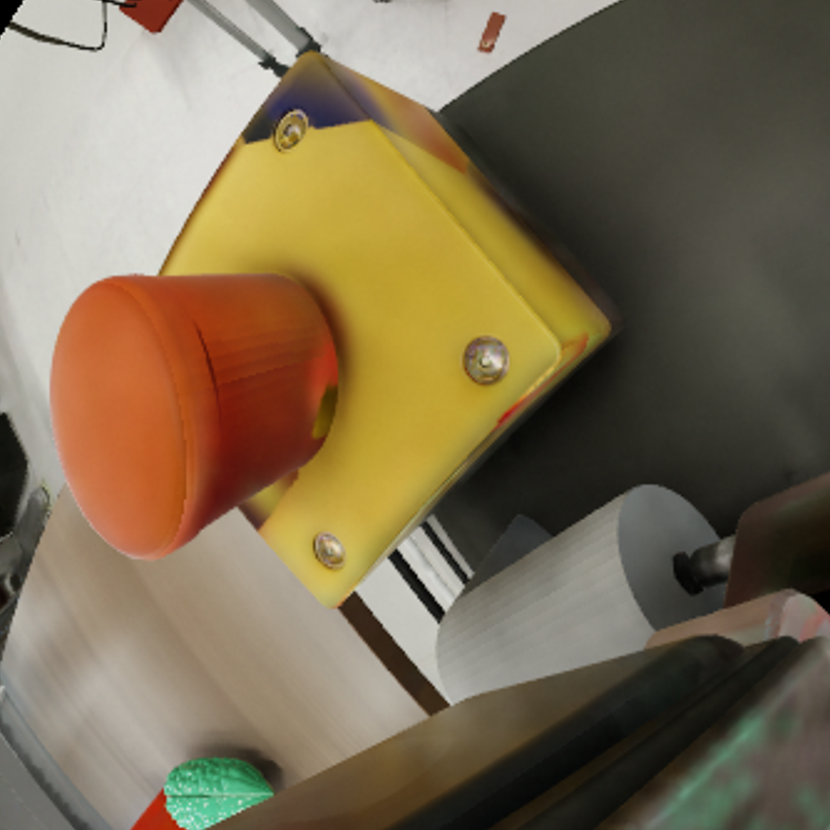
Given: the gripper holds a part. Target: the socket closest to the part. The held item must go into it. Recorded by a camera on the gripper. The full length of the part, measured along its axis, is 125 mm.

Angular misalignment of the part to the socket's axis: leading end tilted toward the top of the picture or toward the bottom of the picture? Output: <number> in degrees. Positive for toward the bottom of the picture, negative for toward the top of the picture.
-6

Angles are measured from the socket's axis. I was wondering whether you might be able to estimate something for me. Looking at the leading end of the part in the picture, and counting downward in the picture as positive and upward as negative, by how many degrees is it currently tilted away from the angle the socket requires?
-6°

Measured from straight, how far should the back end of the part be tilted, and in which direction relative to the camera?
7°, away from the camera

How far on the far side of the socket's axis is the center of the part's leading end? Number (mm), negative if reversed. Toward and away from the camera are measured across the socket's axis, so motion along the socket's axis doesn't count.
2

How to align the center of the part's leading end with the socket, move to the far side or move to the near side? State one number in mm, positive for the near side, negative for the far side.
2

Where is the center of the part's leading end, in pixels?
(701,569)

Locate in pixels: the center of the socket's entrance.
(687,573)

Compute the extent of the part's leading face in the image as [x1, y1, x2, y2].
[687, 549, 714, 589]

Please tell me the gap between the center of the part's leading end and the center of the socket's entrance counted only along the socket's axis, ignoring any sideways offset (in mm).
1 mm

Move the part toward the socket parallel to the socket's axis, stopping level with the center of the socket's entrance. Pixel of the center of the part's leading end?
(694,573)

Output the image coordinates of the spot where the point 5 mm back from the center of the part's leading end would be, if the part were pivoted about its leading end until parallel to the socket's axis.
(725,557)

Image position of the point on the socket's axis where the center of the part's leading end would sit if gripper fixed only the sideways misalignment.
(694,570)

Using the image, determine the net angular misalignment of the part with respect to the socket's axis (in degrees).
9°
